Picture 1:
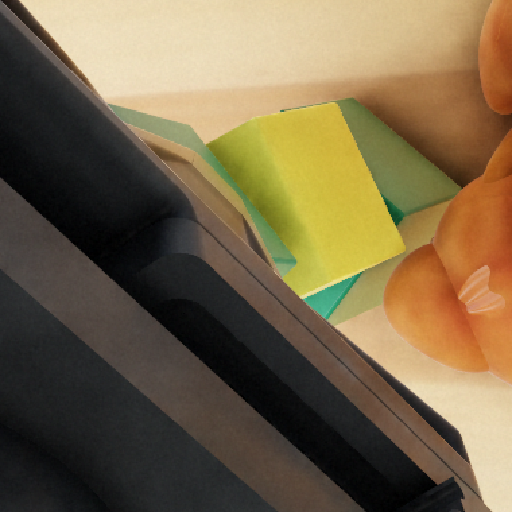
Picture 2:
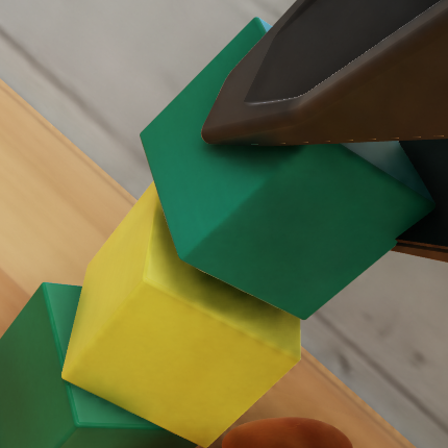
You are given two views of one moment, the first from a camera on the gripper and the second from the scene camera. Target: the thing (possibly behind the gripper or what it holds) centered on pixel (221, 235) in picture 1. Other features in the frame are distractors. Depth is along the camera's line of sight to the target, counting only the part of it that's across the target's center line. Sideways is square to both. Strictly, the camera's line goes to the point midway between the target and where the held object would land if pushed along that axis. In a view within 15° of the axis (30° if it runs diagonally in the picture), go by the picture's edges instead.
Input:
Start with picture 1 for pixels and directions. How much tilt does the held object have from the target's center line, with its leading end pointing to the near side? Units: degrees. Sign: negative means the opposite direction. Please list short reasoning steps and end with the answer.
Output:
Leading end at (180, 251)
10 mm back along its center line: (151, 248)
If it were straight, that would be at (146, 262)
The difference has a component of 8.0 px to the near side
At about 5.32 px/mm, that's 8.0 / 5.32 = 1.5 mm
Its tail end leans asin(1.5 / 10) = 9° that way, so its leading end points to the far side
Final answer: -9
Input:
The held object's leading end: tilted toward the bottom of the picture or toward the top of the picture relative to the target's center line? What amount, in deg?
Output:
down, 10°
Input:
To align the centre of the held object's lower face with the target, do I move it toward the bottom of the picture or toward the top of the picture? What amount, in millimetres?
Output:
up, 0.6 mm
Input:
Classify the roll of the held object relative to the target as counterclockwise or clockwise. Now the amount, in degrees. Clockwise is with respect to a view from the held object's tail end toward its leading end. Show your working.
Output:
Across its leading end, its midline runs from (119, 309) to (243, 191)
Matched to the target, that would run from (107, 286) to (257, 214)
So it's rolled about 18° counterclockwise
Final answer: counterclockwise, 18°
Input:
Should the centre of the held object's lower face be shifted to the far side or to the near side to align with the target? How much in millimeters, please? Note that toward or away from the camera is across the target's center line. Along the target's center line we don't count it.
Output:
near side, 5.1 mm
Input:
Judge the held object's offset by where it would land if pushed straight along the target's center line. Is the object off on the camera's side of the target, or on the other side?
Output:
the other side
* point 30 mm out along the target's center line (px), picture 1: (114, 268)
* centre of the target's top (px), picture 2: (228, 258)
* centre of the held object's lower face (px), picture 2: (218, 226)
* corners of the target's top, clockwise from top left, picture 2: (162, 166), (301, 241), (303, 361), (142, 278)
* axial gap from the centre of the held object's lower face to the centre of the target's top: 4.9 mm
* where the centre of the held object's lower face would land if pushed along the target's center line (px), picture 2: (203, 244)
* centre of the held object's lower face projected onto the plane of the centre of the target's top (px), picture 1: (196, 246)
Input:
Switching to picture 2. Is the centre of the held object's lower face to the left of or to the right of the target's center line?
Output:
left
